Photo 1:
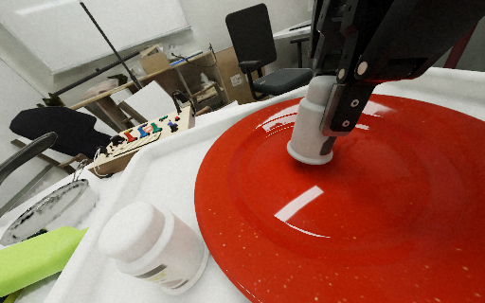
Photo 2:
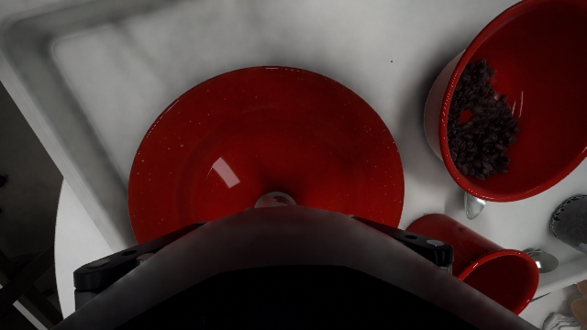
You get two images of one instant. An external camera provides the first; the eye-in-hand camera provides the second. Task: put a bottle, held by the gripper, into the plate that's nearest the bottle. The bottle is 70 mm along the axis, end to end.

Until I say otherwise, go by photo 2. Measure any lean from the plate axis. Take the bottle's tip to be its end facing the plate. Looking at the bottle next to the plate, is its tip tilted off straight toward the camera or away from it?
Its tip is tilted off away from the camera.
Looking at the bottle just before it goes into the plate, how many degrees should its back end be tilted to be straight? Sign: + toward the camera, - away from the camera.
-15°
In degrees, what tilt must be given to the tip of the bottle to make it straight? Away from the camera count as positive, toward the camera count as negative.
-15°
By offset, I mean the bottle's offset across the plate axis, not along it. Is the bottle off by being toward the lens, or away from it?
Away from the lens, 3.1 mm.
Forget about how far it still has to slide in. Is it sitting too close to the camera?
No
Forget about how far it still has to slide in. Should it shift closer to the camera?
Yes
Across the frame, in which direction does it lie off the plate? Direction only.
left
